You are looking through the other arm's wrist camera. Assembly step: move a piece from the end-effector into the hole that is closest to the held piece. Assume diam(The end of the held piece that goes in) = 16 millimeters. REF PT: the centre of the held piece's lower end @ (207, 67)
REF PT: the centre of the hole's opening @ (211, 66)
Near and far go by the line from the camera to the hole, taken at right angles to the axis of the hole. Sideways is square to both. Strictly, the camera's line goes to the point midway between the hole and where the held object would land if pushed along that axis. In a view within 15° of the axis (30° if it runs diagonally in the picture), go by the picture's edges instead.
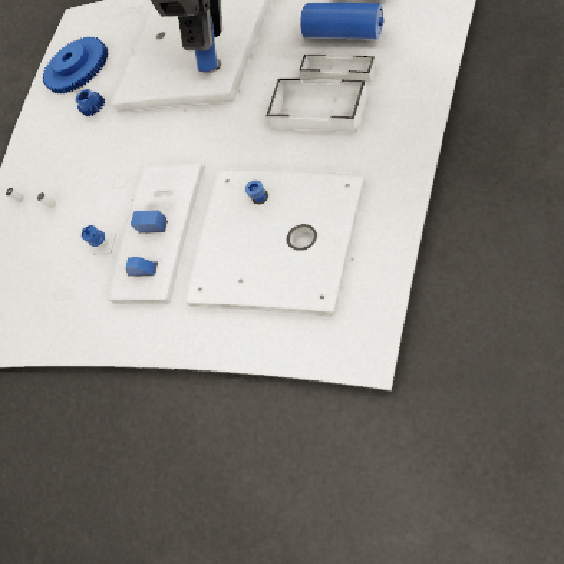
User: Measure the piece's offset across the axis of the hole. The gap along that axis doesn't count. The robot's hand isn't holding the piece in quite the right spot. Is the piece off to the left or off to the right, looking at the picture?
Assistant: It's off to the left.
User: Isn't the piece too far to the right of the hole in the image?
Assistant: No
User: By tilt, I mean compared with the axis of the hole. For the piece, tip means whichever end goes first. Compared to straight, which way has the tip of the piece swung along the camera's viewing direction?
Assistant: Toward the camera
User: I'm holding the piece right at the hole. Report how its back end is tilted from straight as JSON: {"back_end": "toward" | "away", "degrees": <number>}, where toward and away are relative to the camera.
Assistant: {"back_end": "away", "degrees": 14}
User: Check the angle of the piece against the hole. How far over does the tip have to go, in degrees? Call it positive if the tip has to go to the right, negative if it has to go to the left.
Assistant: +16°
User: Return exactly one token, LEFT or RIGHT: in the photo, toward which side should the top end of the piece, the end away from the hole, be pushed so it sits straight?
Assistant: LEFT
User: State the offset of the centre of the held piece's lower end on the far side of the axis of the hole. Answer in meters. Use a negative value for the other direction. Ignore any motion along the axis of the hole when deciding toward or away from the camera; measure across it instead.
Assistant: -0.0054
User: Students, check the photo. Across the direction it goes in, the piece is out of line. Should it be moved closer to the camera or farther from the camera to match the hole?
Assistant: Farther
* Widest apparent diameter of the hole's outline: 22 px
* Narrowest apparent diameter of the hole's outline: 13 px
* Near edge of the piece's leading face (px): (210, 71)
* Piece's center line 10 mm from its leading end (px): (206, 58)
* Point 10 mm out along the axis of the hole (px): (207, 59)
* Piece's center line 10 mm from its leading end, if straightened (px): (203, 61)
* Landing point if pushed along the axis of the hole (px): (209, 71)
